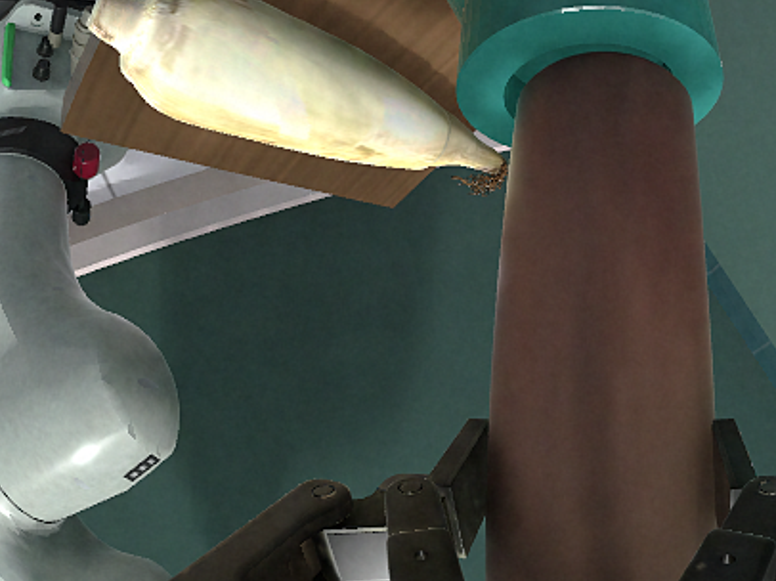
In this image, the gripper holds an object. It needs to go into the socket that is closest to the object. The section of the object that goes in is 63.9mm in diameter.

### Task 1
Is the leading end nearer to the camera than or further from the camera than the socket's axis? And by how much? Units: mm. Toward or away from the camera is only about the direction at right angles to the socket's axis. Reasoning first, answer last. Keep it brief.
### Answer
Leading end at (604, 108), socket at (590, 97)
Gap along the axis ≈ 5.8 mm
Pushed straight in, it lands at (603, 95)
Its miss has a component of 1.3 px nearer to the camera
Scale that way ≈ 1.48 px/mm
Offset = 1.3 / 1.48 = 0.9 mm
Final answer: 0.9 mm nearer

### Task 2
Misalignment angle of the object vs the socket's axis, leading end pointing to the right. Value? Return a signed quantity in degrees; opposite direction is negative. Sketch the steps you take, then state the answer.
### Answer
Leading end at (604, 108)
50 mm back along its center line: (603, 230)
If it were straight, that would be at (615, 237)
The difference has a component of 11.8 px to the left
At about 3.07 px/mm, that's 11.8 / 3.07 = 3.8 mm
Its rear end leans asin(3.8 / 50) = 4° that way, so its leading end points to the right
Final answer: +4

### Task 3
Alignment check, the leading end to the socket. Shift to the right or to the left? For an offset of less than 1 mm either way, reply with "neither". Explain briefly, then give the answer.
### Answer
Leading end at (604, 108), socket at (590, 97)
Gap along the axis ≈ 5.8 mm
Pushed straight in, it lands at (603, 95)
Its miss has a component of 13.3 px to the right
Scale that way ≈ 2.7 px/mm
Offset = 13.3 / 2.7 = 4.9 mm
Final answer: left

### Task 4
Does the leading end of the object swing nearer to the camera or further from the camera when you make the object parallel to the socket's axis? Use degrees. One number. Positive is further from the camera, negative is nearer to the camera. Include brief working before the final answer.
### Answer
Leading end at (604, 108)
50 mm back along its center line: (603, 230)
If it were straight, that would be at (615, 237)
The difference has a component of 6.1 px nearer to the camera
At about 1.05 px/mm, that's 6.1 / 1.05 = 5.8 mm
Its rear end leans asin(5.8 / 50) = 7° that way, so its leading end points further from the camera
Final answer: -7
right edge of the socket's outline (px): (677, 92)
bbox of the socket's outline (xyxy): [503, 42, 677, 140]
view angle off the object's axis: 51°
